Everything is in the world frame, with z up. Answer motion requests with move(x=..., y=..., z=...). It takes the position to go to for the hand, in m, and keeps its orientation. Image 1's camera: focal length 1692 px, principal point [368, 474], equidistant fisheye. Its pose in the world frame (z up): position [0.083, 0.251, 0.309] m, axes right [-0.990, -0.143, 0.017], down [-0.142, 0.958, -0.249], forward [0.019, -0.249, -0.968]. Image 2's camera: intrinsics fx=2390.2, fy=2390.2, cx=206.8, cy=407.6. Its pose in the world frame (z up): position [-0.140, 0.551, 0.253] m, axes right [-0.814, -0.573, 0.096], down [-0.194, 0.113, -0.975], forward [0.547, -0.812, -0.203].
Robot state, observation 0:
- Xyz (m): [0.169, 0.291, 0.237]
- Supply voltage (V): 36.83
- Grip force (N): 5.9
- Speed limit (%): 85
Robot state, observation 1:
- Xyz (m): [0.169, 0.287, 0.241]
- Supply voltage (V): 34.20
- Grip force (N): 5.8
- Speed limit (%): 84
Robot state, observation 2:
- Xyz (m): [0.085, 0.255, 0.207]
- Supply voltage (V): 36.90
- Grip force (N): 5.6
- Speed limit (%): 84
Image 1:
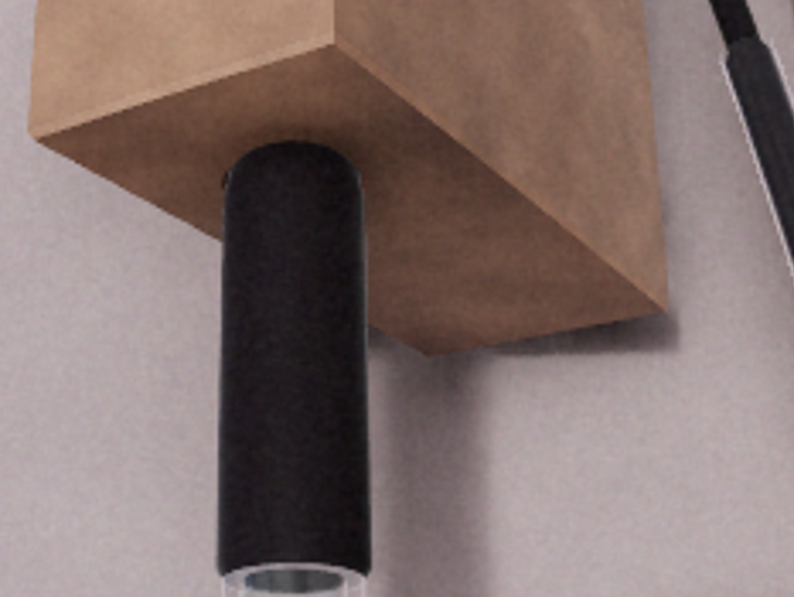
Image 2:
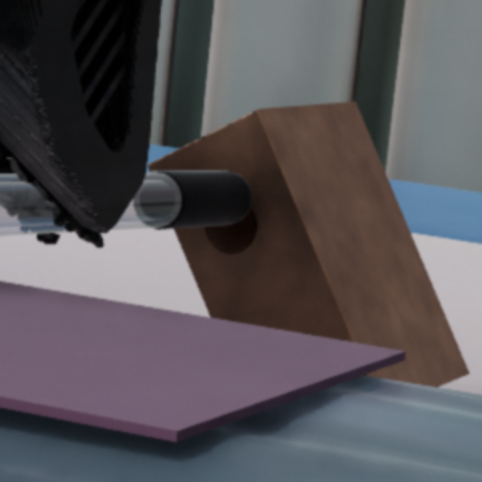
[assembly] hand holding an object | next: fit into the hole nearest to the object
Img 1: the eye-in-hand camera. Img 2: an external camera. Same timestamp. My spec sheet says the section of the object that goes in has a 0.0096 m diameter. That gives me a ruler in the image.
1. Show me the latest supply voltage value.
36.90 V
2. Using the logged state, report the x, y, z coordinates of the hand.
[0.085, 0.255, 0.207]
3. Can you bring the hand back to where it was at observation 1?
move(x=0.169, y=0.287, z=0.241)
